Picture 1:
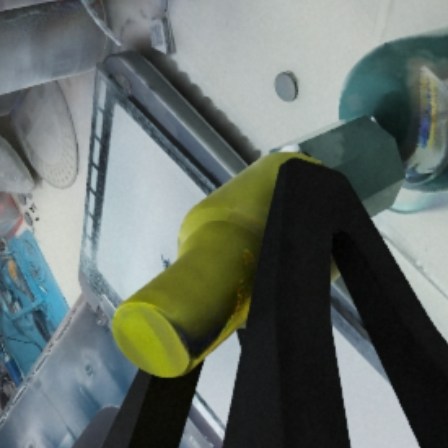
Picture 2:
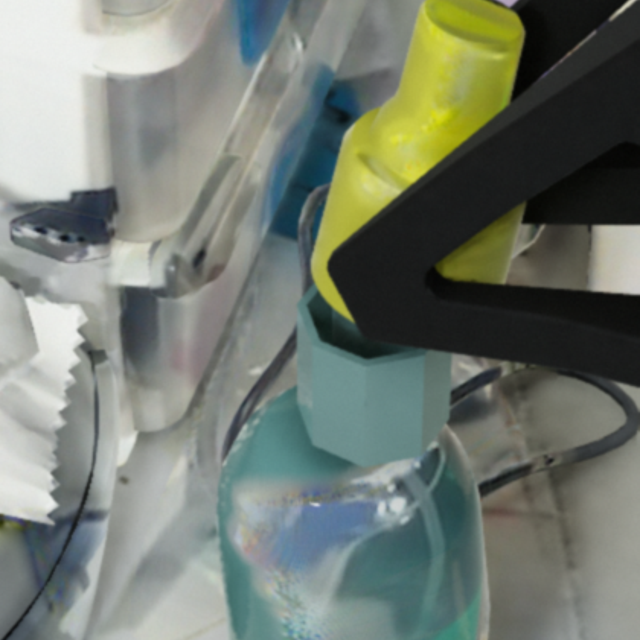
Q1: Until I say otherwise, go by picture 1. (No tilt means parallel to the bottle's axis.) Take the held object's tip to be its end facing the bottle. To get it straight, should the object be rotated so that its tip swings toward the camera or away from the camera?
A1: Toward the camera
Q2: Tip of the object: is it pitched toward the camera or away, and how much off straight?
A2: Away, 11°
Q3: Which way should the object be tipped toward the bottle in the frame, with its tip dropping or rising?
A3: dropping
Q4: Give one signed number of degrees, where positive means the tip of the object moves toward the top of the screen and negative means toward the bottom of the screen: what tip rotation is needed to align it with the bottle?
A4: -8
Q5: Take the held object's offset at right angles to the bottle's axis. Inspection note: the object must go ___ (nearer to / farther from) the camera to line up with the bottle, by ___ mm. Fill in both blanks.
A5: Farther from, 2.7 mm
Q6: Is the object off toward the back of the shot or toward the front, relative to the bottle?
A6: Toward the front
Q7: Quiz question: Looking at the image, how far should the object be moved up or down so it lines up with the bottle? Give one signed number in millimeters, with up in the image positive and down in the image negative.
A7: +3.7 mm
